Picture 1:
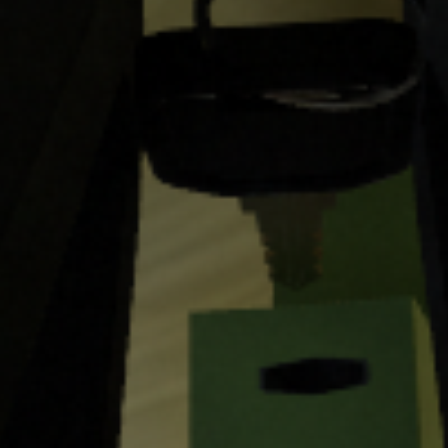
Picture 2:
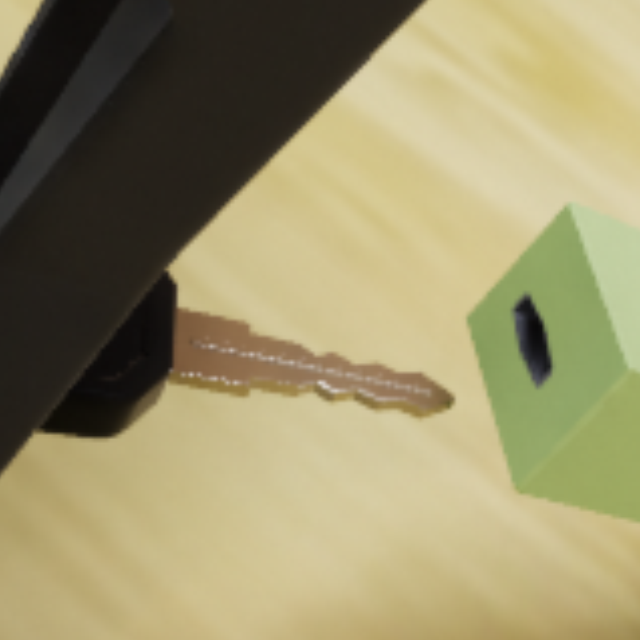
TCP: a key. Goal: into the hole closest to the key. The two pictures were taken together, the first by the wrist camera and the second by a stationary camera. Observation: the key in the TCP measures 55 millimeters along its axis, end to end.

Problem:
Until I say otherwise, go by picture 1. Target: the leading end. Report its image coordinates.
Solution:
(296, 283)
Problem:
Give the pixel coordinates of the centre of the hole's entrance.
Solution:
(313, 376)
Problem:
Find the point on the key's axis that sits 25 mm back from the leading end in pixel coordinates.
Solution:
(285, 168)
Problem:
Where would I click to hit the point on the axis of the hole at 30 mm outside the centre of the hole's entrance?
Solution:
(254, 328)
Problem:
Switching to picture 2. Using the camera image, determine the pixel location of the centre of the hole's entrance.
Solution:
(532, 339)
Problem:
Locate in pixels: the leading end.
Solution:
(452, 402)
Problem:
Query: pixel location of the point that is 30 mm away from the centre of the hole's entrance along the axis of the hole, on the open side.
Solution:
(220, 236)
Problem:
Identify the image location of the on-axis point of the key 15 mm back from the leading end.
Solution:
(285, 367)
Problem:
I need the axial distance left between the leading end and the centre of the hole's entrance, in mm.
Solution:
2.7
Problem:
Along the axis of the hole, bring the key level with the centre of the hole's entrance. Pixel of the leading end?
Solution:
(477, 409)
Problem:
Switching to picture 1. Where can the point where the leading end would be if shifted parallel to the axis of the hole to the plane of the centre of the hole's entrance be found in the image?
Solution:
(301, 288)
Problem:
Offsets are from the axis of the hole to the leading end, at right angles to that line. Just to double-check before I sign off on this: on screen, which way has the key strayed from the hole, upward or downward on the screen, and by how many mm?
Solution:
Upward, 8.8 mm
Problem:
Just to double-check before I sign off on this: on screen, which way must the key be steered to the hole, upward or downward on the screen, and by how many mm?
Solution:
Downward, 8.8 mm
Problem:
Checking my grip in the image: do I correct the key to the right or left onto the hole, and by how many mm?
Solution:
Right, 0.9 mm
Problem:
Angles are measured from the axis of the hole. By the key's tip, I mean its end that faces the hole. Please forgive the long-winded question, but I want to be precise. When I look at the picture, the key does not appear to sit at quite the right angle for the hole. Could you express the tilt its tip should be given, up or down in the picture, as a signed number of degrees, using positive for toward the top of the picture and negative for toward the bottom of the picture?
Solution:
+11.3°
